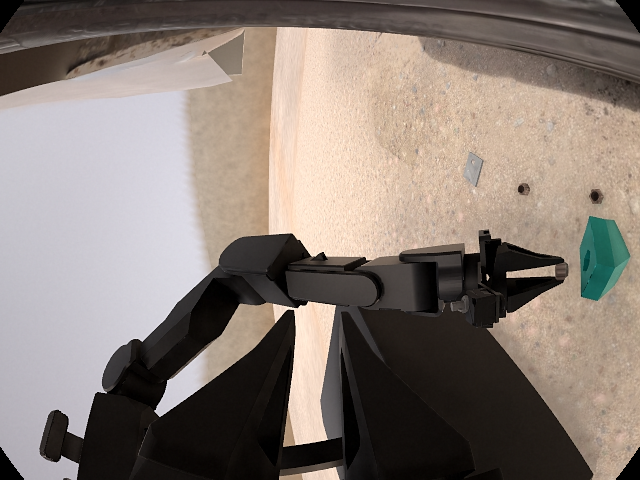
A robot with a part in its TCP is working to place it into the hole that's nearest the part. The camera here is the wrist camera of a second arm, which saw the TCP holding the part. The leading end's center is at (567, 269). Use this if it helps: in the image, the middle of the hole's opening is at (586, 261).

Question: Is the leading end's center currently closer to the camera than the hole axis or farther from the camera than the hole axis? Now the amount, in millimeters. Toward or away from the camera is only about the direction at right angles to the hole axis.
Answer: Unclear from this view: somewhere between 1.0 mm farther and 21.0 mm farther. A closer look or another angle would help.
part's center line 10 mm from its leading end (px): (560, 270)
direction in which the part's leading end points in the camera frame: [0.68, -0.07, -0.73]
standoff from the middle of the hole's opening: 20.1 mm
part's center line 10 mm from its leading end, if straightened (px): (560, 268)
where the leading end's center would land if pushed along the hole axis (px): (582, 273)
